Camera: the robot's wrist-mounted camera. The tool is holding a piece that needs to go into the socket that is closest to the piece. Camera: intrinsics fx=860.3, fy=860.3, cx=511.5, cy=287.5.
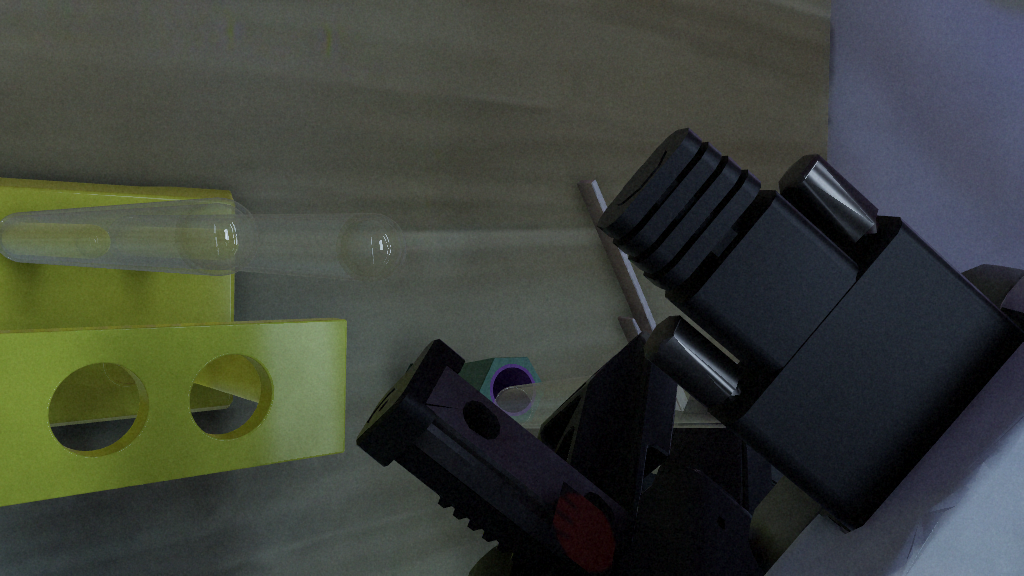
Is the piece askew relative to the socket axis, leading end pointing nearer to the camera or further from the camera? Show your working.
If it were straight, the piece would be seen about 27° from end-on
It's seen about 17° from end-on
Its back end leans 27 - 17 = 10° nearer to the camera, so its leading end points further from the camera
Final answer: Further
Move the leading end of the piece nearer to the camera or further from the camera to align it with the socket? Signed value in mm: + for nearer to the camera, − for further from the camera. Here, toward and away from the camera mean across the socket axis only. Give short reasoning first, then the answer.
Leading end at (513, 407), socket at (513, 389)
Gap along the axis ≈ 2.5 mm
Pushed straight in, it lands at (510, 407)
Its miss has a component of 4.3 px nearer to the camera
Scale that way ≈ 2.48 px/mm
Offset = 4.3 / 2.48 = 1.7 mm
Final answer: -1.7
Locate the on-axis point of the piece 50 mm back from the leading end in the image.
(561, 404)
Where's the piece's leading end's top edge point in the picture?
(511, 386)
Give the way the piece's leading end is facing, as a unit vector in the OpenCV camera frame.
[-0.28, 0.15, 0.95]
